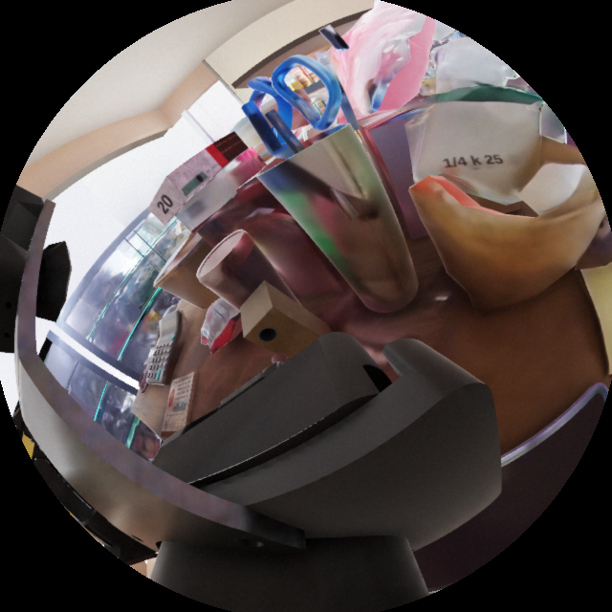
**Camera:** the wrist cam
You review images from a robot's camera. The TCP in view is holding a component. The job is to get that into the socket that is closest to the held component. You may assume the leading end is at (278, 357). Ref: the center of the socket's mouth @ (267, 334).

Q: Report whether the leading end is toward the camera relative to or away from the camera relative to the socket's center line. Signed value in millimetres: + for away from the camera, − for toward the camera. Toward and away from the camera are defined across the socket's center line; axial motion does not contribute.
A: +7.3
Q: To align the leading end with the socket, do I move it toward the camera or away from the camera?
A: toward
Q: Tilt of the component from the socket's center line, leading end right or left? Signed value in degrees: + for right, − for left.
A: -6
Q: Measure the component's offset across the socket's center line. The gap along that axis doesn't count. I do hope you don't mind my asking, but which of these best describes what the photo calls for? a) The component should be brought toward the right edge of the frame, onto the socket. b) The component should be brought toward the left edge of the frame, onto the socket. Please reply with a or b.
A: b
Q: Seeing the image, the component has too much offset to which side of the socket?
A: The right
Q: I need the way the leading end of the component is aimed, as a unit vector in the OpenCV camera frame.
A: [-0.41, -0.59, 0.69]
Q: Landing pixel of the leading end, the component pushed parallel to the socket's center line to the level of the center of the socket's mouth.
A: (274, 341)
